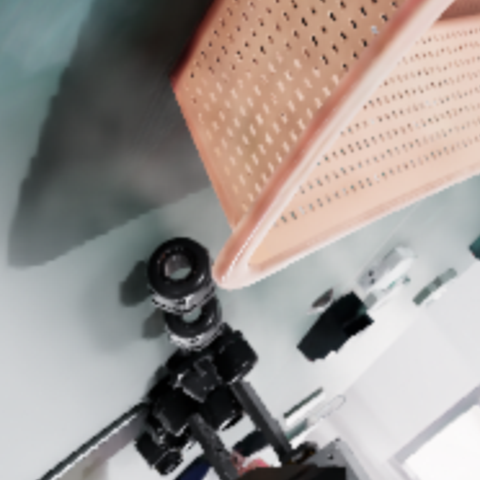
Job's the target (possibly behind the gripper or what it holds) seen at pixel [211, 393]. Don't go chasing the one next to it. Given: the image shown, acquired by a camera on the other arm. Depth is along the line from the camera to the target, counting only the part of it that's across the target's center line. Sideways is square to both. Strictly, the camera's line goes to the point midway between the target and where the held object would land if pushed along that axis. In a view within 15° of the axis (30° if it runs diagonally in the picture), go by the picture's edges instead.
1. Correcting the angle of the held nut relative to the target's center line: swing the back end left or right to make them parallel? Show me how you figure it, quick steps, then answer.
Leading end at (217, 397)
20 mm back along its center line: (229, 415)
If it were straight, that would be at (231, 414)
The difference has a component of 2.6 px left
At about 1.18 px/mm, that's 2.6 / 1.18 = 2.2 mm
Its back end leans asin(2.2 / 20) = 6° that way, so its leading end points right
=> right
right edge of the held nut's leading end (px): (235, 384)
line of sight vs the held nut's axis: 74 degrees
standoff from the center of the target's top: 5.2 mm
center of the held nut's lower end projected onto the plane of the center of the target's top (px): (213, 392)
